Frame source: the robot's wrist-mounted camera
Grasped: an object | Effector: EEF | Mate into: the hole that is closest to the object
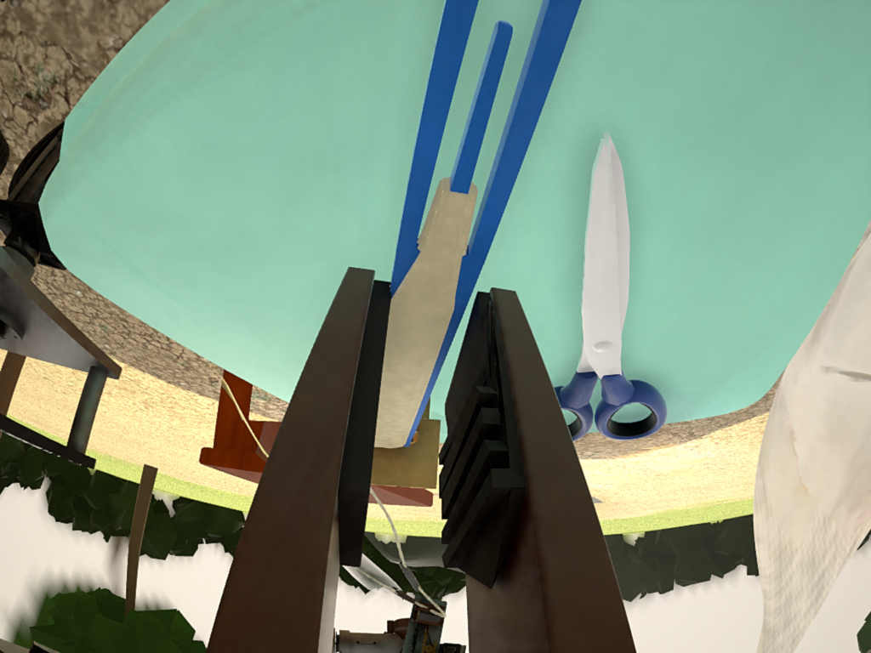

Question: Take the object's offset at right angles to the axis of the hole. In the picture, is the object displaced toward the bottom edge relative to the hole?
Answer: Yes
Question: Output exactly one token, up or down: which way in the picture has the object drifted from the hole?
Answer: down
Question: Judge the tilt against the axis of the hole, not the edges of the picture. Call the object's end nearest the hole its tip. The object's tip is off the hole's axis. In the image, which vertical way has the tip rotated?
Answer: Down
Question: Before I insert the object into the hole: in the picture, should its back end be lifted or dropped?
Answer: Dropped
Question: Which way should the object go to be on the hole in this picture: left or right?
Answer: right
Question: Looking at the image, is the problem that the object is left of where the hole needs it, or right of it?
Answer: It's left of it.
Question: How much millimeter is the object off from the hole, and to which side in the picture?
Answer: 2.3 mm to the left
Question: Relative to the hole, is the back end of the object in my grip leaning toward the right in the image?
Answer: Yes
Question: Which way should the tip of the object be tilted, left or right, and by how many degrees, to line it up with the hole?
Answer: Right, 4 degrees
